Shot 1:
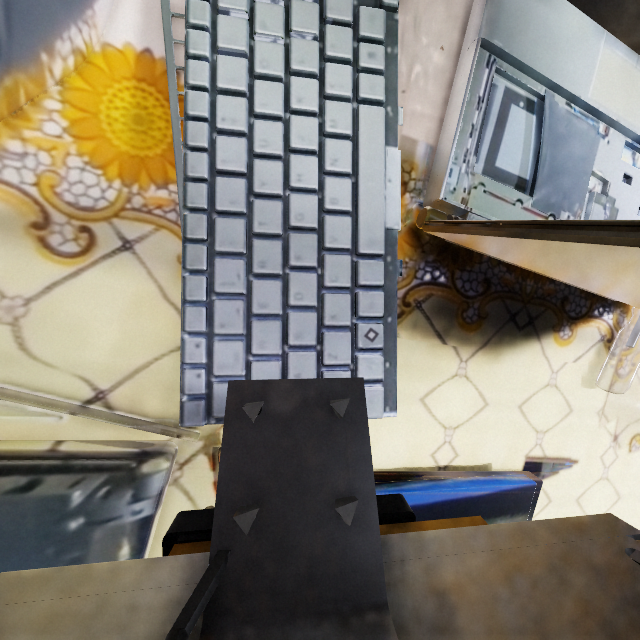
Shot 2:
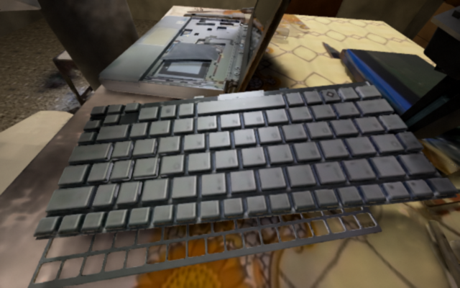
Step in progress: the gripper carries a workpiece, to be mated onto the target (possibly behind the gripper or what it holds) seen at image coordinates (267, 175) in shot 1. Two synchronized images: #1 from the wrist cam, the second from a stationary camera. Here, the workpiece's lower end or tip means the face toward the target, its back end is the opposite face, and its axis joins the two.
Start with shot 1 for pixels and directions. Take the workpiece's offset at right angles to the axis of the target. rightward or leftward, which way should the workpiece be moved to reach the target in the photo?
leftward
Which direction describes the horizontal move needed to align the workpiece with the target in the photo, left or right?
Left
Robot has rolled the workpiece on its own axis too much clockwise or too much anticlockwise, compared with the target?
clockwise
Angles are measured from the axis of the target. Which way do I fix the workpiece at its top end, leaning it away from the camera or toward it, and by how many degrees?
Toward the camera, 5°
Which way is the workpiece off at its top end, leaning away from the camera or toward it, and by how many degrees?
Away from the camera, 5°
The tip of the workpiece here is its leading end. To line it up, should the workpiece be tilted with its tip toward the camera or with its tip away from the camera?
Tilt it 5° with its tip away from the camera.
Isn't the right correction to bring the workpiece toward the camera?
No
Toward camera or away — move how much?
12.9 mm away from the camera.
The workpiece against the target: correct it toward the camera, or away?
away
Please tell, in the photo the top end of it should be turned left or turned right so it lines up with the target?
right
